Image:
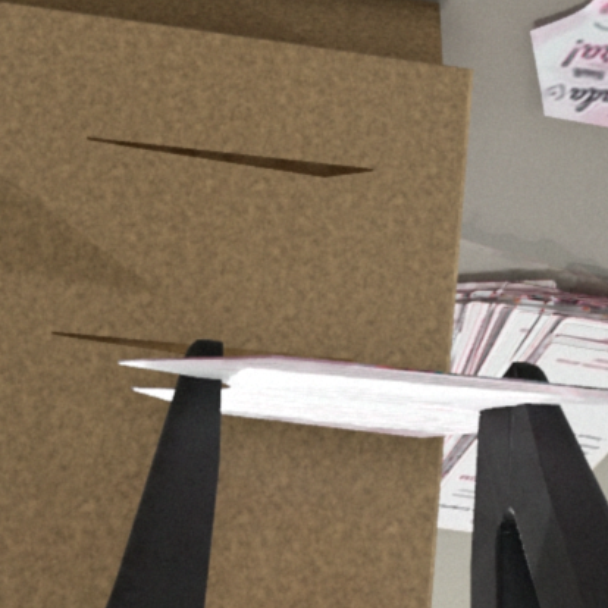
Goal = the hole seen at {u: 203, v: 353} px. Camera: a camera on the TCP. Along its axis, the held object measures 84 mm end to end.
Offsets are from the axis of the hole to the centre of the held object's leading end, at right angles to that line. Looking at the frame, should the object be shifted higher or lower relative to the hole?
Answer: Higher
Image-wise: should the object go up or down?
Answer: Up
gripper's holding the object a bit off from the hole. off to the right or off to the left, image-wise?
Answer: to the right
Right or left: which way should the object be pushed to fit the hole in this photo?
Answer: It should be pushed to the left.
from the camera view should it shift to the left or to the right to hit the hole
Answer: to the left
